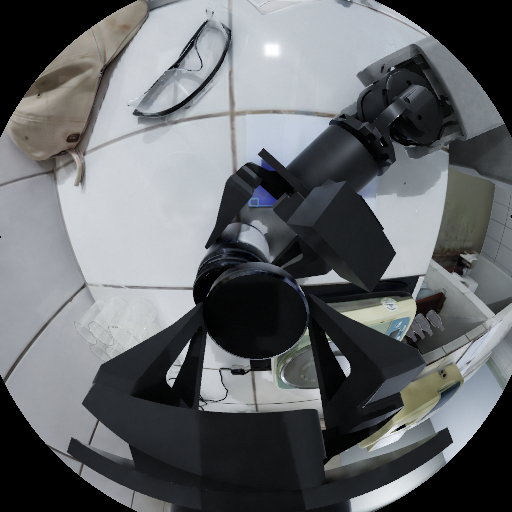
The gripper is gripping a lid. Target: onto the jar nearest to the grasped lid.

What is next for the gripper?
Swing the lid's rear end 12.3° further from the camera, pivoting on its leading end. Move the lid 17.7 mm to the left and 4.7 mm further from the camera. Then push it straight on.
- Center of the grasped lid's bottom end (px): (256, 308)
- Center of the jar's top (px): (231, 301)
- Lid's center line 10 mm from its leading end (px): (256, 316)
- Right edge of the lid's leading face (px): (303, 311)
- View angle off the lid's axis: 29.4°
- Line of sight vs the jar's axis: 40.2°
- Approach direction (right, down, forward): [0.00, -0.44, 0.90]
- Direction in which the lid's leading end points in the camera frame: [0.00, -0.24, 0.97]
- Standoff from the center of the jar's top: 10.8 mm
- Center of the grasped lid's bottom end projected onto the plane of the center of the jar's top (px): (256, 298)
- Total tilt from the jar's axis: 12.4°
